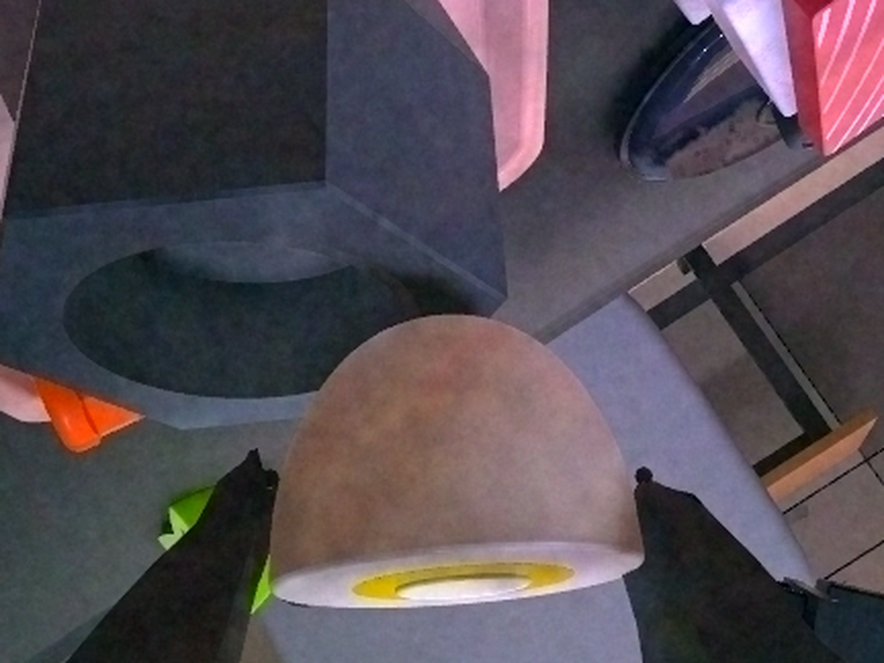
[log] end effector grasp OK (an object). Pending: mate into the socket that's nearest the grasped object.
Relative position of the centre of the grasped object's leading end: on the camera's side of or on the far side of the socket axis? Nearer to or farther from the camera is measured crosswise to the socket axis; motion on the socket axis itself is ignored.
Camera's side

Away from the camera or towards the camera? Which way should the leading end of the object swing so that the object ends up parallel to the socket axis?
Away

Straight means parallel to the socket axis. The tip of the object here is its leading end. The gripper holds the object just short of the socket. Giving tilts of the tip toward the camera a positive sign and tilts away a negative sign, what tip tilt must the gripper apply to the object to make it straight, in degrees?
-7.6°

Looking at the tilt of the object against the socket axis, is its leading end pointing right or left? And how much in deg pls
0.9 degrees left

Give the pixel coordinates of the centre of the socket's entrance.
(240, 329)

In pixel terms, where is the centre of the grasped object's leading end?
(444, 324)

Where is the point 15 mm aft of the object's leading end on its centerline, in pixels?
(451, 452)

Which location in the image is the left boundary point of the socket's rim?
(64, 331)

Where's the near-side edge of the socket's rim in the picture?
(226, 241)

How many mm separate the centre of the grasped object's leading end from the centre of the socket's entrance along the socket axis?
3 mm

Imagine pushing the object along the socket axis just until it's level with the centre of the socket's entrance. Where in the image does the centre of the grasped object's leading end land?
(443, 298)
